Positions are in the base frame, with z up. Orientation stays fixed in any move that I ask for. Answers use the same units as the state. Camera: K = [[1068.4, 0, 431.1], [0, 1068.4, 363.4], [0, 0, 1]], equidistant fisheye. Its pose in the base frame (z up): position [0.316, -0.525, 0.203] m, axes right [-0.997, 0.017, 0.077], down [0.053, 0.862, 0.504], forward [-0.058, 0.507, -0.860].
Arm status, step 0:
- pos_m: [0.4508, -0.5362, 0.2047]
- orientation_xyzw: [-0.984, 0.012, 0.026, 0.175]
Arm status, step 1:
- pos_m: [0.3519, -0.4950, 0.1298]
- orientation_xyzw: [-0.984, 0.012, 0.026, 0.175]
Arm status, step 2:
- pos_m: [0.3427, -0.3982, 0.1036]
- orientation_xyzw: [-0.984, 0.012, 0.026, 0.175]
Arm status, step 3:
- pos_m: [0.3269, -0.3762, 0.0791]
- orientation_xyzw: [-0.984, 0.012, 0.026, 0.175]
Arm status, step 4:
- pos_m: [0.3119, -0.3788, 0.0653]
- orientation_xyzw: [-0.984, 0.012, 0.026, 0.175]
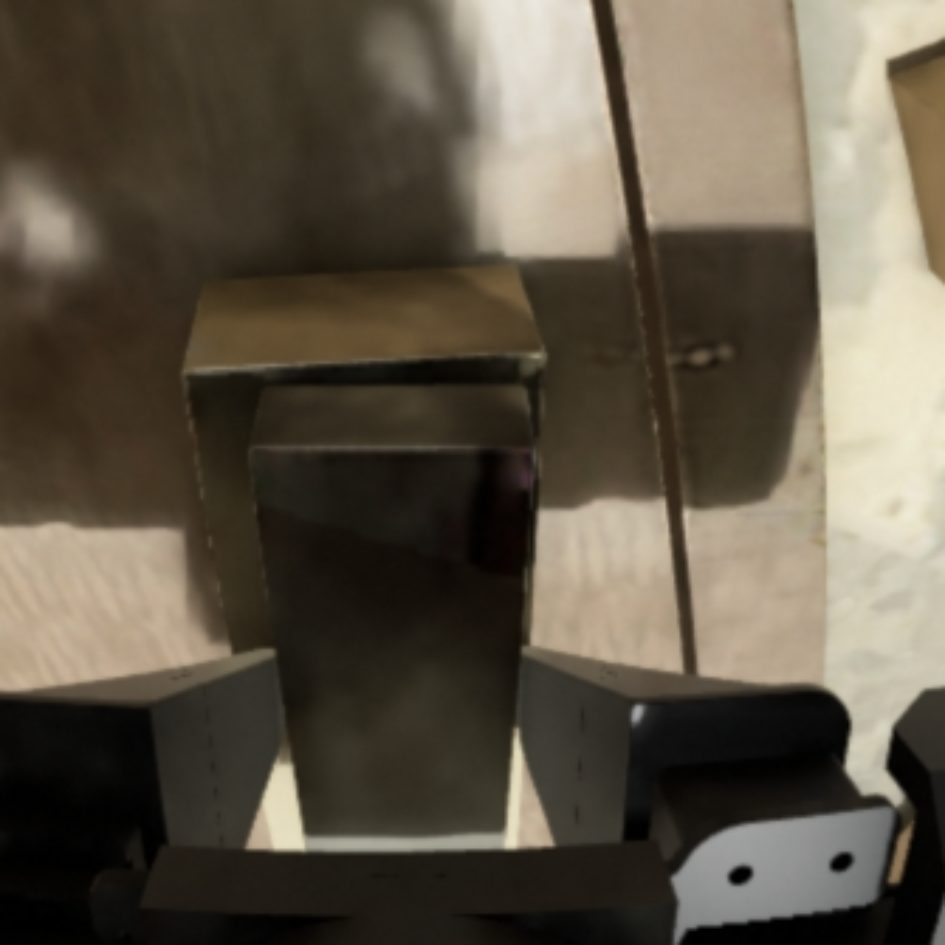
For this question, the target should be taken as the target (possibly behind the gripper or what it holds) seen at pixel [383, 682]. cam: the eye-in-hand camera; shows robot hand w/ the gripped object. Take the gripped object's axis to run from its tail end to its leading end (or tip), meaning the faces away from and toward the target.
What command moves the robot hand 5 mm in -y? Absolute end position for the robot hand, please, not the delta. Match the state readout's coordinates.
[0.3119, -0.3838, 0.0653]

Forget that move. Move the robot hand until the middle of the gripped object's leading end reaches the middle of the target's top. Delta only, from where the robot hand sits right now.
[0.0040, 0.0181, -0.0038]

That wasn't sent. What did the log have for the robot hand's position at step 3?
[0.3269, -0.3762, 0.0791]

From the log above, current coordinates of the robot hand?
[0.3119, -0.3788, 0.0653]
